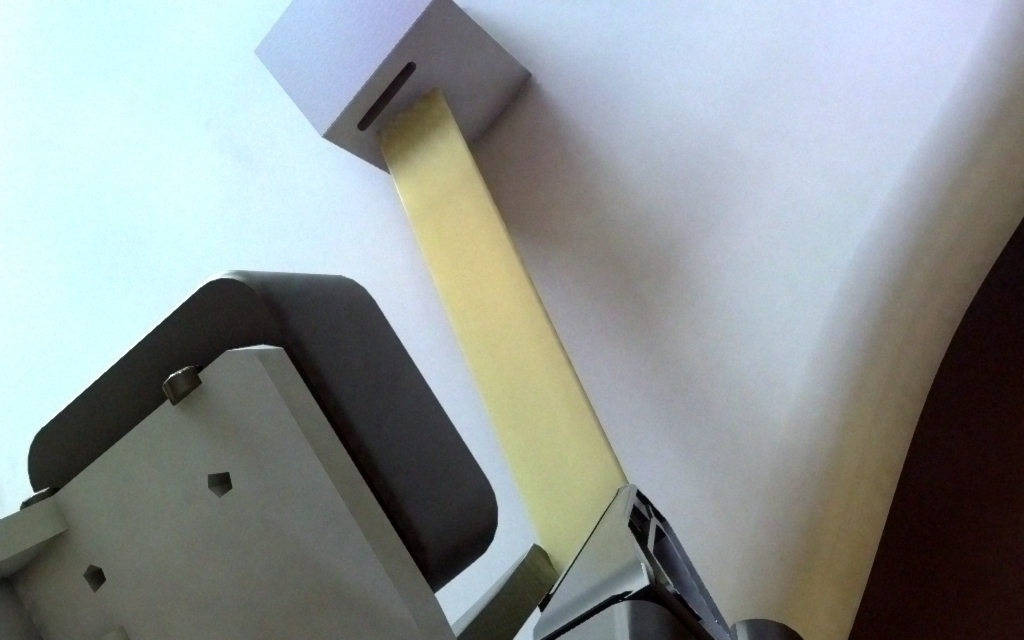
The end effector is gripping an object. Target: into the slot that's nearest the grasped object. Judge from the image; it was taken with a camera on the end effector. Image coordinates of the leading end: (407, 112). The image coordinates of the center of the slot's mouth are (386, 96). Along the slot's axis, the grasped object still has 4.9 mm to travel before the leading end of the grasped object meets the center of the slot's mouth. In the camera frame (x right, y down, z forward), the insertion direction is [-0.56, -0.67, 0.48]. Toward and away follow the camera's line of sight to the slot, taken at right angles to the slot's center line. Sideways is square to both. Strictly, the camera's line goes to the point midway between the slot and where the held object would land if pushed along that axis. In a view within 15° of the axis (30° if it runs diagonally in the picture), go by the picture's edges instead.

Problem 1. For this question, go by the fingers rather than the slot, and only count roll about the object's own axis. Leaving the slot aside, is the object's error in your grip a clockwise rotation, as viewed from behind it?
Yes
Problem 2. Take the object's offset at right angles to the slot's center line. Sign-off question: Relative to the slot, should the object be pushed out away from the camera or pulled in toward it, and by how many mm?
In toward the camera, 6.1 mm
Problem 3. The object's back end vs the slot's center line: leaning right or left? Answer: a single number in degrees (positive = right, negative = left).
-13
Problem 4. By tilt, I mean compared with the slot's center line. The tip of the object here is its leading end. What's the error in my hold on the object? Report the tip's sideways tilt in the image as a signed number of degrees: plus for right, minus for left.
13°
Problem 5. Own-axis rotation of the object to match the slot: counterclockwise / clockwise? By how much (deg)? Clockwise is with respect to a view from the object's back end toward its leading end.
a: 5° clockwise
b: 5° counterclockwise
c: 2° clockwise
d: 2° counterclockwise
b
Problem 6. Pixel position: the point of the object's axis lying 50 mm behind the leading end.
(457, 226)
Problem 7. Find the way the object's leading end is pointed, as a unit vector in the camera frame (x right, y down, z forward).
[-0.36, -0.79, 0.50]
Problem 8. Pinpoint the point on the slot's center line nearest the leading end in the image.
(394, 105)
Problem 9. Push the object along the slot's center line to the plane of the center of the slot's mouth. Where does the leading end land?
(399, 103)
